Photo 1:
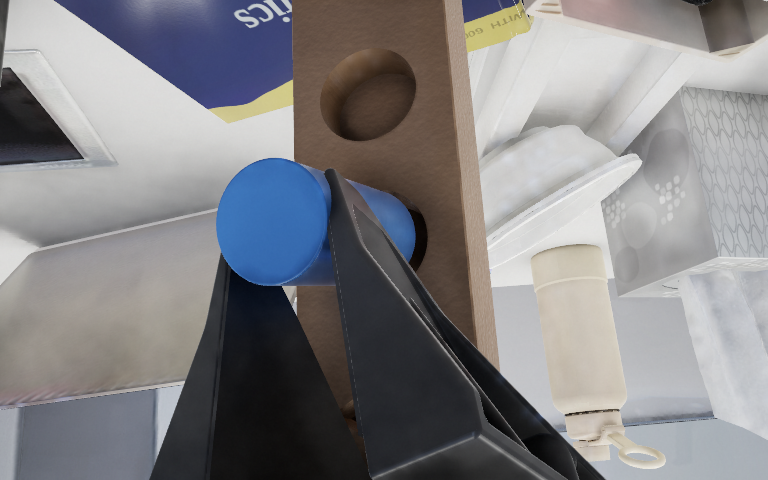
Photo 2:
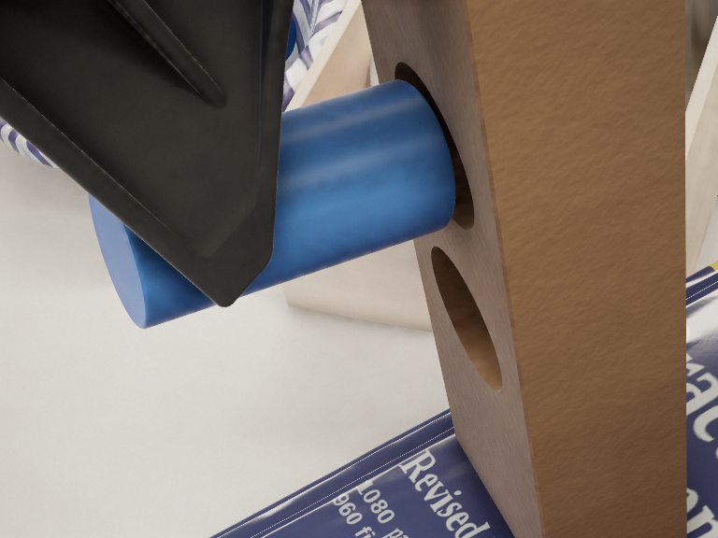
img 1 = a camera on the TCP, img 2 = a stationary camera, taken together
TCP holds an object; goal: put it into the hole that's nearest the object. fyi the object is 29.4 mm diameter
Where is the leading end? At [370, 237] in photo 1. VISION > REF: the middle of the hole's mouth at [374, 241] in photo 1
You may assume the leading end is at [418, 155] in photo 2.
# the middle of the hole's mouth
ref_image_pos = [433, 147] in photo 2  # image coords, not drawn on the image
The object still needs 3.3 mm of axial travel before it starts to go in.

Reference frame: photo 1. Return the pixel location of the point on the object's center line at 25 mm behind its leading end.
[335, 232]

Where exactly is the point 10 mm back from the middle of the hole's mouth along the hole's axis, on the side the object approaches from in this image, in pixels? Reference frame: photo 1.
[363, 232]

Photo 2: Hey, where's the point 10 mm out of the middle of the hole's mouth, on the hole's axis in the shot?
[385, 167]

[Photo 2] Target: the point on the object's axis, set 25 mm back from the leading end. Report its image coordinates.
[297, 193]

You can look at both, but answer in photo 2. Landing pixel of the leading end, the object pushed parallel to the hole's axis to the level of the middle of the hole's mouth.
[433, 148]

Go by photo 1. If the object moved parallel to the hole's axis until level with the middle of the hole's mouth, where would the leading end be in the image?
[374, 240]

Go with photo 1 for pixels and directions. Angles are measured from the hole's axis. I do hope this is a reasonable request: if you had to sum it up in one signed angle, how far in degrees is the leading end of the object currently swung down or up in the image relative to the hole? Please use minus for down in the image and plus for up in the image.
+12.0°

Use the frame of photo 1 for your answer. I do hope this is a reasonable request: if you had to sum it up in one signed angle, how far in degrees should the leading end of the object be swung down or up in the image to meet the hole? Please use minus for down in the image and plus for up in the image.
-12.0°

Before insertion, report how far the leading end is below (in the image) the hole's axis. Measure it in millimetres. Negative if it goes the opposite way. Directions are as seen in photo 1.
-0.3

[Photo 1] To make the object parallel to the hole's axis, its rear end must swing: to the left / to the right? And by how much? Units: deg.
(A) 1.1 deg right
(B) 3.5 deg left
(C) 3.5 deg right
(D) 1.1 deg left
C

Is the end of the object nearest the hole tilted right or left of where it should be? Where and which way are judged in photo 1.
right

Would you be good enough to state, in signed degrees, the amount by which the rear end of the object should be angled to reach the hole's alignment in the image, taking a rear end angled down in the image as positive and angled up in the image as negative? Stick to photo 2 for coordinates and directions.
+5.3°

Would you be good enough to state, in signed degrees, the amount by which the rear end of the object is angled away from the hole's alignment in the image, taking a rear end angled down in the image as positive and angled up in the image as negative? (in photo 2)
-5.3°

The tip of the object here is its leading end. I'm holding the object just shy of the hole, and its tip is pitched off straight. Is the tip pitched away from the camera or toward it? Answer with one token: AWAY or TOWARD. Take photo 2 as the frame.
AWAY

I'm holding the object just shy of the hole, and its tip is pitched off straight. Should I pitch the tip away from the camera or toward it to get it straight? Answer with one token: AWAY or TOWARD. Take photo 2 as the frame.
TOWARD
